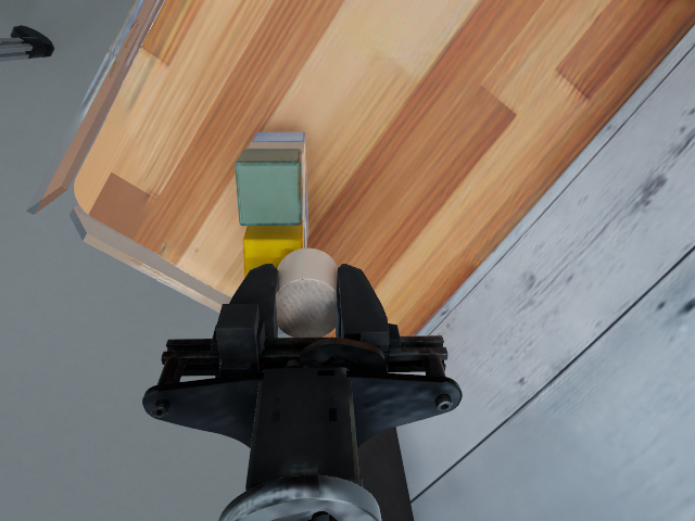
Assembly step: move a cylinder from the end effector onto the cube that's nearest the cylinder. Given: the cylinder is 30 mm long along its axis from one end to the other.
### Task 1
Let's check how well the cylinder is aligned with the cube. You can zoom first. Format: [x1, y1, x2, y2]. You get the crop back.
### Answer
[210, 150, 400, 340]
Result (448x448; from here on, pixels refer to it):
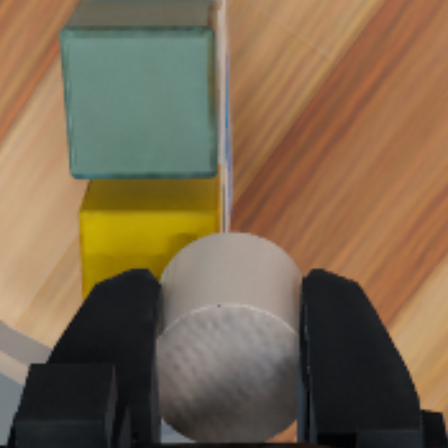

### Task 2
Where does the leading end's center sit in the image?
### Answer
(232, 298)

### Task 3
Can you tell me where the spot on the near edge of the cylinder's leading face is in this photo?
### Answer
(241, 231)

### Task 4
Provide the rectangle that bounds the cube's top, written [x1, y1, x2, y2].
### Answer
[75, 211, 220, 337]

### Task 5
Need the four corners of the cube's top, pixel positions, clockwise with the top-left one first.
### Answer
(75, 211), (219, 212), (220, 337), (83, 336)

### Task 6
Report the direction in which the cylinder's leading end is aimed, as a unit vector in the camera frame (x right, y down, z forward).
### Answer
[-0.06, -0.43, 0.90]

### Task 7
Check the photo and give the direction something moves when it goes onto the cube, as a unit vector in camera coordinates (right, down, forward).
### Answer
[-0.05, -0.42, 0.90]

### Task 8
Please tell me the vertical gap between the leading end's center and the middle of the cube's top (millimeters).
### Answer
13

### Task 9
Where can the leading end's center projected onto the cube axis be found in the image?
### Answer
(144, 305)

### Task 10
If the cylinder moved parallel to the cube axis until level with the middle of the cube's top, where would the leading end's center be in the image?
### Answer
(233, 269)

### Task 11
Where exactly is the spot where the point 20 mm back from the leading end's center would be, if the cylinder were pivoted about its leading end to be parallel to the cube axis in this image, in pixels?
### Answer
(230, 350)

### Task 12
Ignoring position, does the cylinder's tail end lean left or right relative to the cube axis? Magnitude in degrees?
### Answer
0°

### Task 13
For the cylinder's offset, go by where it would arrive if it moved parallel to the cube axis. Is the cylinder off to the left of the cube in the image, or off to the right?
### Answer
It's off to the right.

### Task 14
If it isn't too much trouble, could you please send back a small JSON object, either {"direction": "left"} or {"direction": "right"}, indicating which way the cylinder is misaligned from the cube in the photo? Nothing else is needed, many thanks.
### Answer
{"direction": "right"}

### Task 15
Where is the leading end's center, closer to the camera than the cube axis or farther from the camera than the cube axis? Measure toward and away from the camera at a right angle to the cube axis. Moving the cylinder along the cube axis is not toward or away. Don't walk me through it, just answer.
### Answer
Closer
